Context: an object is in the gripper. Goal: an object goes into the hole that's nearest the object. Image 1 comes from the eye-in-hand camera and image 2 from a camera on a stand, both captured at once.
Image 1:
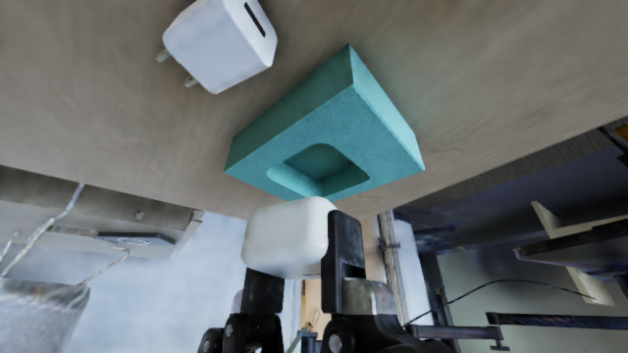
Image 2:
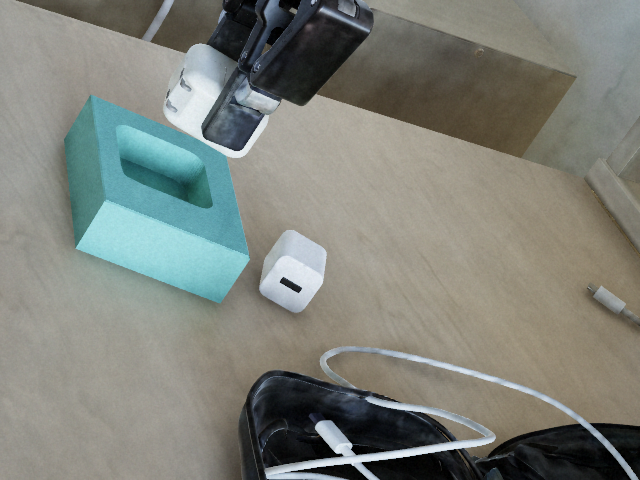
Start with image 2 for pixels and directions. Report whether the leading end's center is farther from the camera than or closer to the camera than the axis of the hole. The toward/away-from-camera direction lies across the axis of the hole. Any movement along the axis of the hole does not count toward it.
Farther

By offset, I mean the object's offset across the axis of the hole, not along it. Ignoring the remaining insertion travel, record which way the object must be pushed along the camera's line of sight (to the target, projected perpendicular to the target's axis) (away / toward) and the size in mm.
Toward, 6 mm

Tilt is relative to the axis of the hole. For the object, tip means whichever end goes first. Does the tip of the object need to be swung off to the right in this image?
Yes.

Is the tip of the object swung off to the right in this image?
No.

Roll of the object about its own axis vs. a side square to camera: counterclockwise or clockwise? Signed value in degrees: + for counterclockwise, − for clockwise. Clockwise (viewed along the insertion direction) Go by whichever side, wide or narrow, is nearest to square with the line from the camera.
9.6

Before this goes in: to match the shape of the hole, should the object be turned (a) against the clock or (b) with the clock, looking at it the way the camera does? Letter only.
a

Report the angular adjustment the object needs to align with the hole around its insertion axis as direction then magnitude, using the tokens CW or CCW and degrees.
CCW 13.2

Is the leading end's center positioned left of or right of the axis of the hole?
Right

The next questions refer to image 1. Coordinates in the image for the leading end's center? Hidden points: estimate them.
[304, 215]

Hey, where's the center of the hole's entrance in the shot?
[317, 176]

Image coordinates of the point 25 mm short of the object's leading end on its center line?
[301, 264]

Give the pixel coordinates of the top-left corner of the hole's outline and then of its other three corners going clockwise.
[260, 174], [323, 138], [373, 178], [313, 201]

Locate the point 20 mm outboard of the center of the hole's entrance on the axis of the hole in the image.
[317, 206]

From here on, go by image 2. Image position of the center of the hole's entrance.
[164, 166]

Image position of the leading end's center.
[202, 123]

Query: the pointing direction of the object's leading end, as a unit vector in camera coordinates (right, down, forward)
[-0.54, 0.73, 0.42]

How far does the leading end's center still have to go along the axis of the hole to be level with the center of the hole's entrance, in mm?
27 mm

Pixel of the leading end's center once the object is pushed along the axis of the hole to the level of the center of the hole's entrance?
[175, 166]

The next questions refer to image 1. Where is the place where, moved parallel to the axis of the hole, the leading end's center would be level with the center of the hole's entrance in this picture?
[306, 174]
